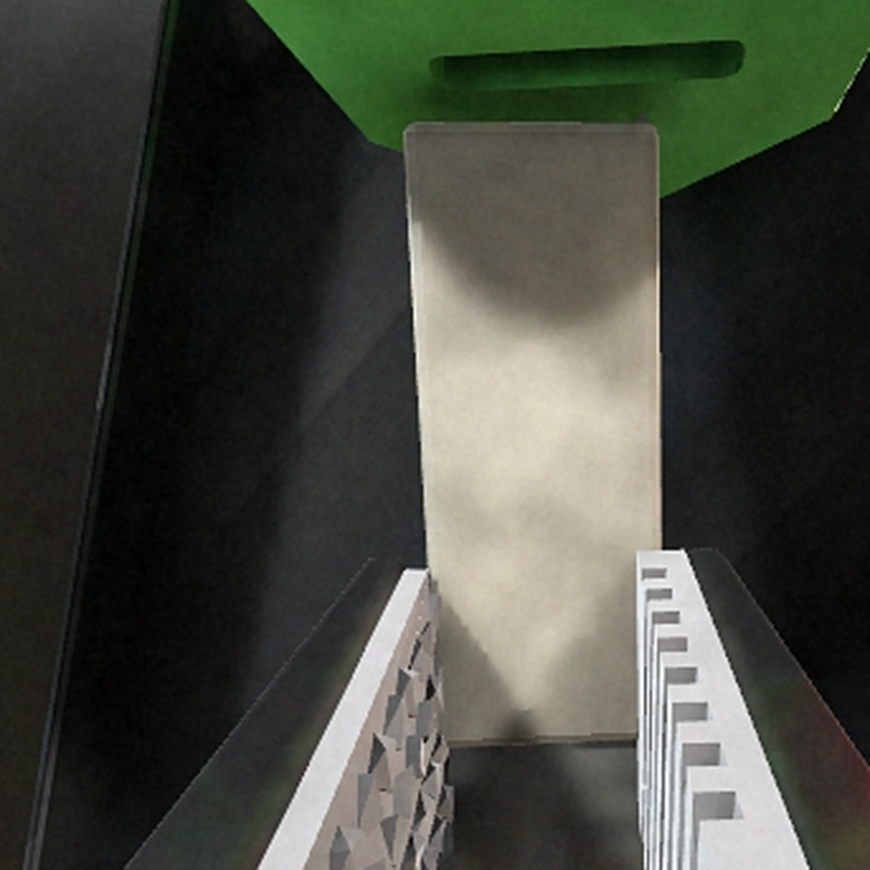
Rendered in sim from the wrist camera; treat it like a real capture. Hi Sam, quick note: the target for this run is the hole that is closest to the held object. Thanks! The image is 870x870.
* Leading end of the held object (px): (535, 108)
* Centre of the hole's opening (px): (586, 67)
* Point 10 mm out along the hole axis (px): (589, 212)
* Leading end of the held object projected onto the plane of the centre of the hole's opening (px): (535, 86)
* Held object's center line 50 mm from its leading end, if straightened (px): (553, 726)
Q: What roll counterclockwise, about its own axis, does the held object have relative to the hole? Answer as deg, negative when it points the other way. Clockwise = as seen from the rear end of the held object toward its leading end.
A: -8
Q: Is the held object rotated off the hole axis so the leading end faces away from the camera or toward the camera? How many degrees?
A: 0°
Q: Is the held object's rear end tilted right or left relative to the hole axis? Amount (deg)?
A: Left, 1°
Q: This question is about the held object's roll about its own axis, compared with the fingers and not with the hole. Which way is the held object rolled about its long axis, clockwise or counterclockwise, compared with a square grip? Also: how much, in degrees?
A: Clockwise, 3°
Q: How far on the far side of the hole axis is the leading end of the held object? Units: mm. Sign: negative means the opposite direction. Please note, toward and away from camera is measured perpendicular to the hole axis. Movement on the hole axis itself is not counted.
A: 3
